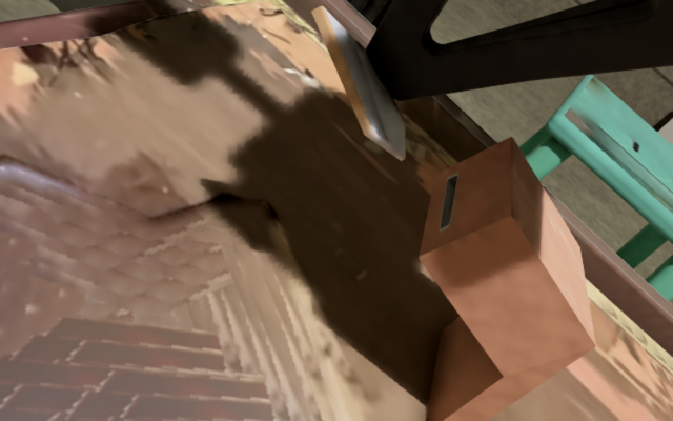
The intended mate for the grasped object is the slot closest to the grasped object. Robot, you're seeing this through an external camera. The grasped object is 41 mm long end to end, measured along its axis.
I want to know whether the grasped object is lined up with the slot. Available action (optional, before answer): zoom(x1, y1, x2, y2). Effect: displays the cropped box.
zoom(130, 0, 550, 420)
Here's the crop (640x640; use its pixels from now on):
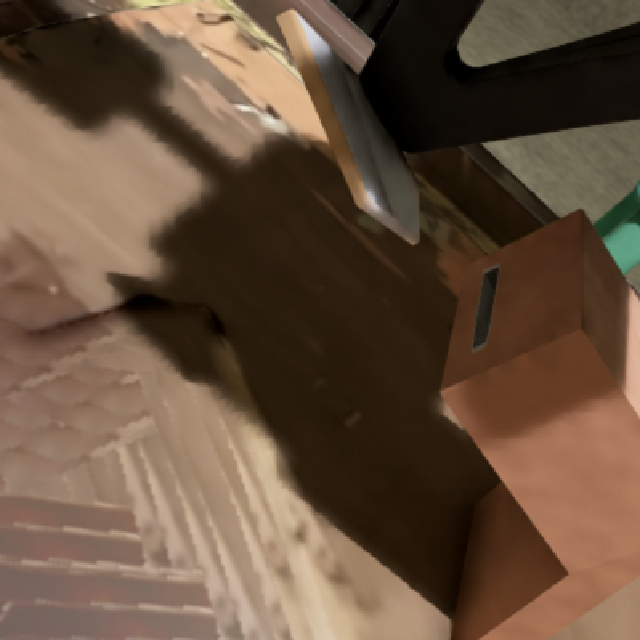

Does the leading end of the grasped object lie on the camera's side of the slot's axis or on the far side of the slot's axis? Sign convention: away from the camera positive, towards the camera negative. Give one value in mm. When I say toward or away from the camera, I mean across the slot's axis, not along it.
-3.1

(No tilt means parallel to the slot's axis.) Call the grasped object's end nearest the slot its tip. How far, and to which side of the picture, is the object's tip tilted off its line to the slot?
2° to the left

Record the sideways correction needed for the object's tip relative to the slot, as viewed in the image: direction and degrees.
Right, 2°

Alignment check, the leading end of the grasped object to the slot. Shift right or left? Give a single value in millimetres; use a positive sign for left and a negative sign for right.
-2.4

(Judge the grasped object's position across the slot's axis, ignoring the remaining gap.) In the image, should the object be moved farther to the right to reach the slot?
Yes

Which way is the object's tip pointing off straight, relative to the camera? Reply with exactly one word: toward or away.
away

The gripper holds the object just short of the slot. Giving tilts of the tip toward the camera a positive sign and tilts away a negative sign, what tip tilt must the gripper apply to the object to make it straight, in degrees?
+11°

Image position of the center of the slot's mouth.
[486, 305]

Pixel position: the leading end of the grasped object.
[418, 232]

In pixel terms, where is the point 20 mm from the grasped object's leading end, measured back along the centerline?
[357, 133]

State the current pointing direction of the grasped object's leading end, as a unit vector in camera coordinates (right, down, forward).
[0.51, 0.70, 0.50]

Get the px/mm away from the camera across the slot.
2.3

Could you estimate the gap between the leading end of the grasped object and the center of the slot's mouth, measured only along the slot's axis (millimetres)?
18.5

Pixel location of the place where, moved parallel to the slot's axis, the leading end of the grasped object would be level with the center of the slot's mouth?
[478, 319]
